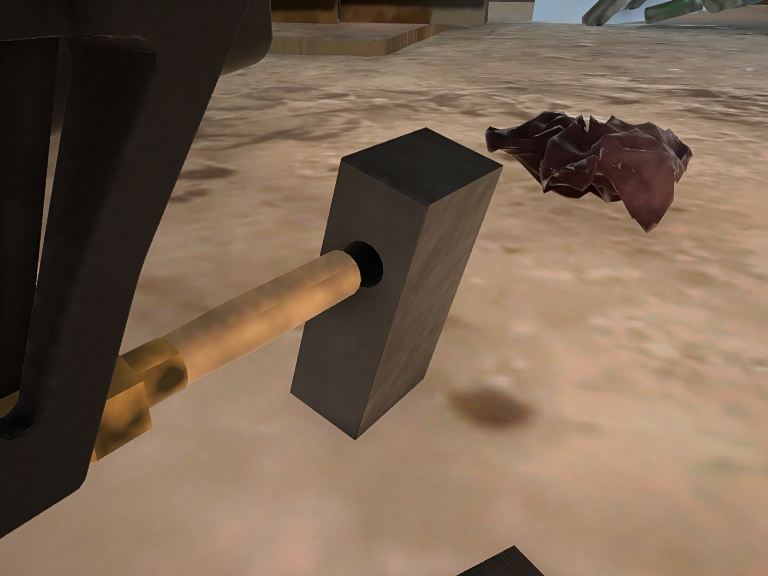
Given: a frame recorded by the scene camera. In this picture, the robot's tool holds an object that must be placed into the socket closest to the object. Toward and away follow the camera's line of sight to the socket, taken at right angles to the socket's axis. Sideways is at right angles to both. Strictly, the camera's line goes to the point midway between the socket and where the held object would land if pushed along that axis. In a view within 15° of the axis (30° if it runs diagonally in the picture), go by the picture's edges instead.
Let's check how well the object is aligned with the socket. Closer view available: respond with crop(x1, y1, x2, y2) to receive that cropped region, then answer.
crop(170, 120, 420, 370)
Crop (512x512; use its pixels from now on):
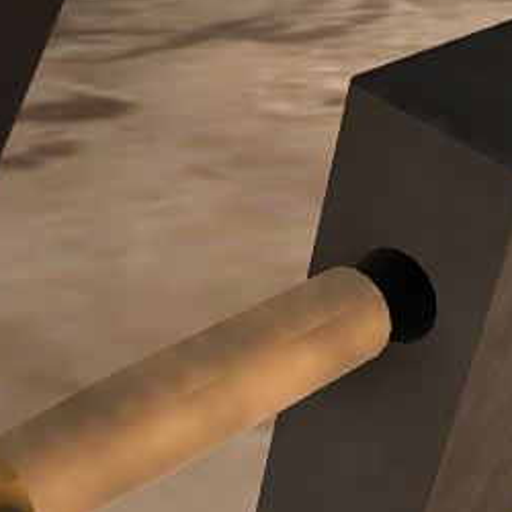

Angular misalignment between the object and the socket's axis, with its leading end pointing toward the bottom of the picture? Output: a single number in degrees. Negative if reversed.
1

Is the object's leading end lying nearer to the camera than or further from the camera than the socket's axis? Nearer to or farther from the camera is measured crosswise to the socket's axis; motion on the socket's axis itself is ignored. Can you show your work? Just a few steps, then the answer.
Leading end at [351, 313], socket at [394, 295]
Gap along the axis ≈ 9.1 mm
Pushed straight in, it lands at [399, 285]
Its miss has a component of 9.4 px nearer to the camera
Scale that way ≈ 6.44 px/mm
Offset = 9.4 / 6.44 = 1.5 mm
Answer: nearer

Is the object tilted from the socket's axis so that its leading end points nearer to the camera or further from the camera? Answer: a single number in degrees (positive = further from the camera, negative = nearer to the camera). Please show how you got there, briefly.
If it were straight, the object would be seen about 44° from end-on
It's seen about 45° from end-on
Its tail end leans 45 - 44 = 1° further from the camera, so its leading end points nearer to the camera
Answer: -1

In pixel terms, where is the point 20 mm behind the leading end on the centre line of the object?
[224, 379]

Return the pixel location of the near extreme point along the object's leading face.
[382, 295]

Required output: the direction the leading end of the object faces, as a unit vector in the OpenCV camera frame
[0.58, -0.35, 0.74]
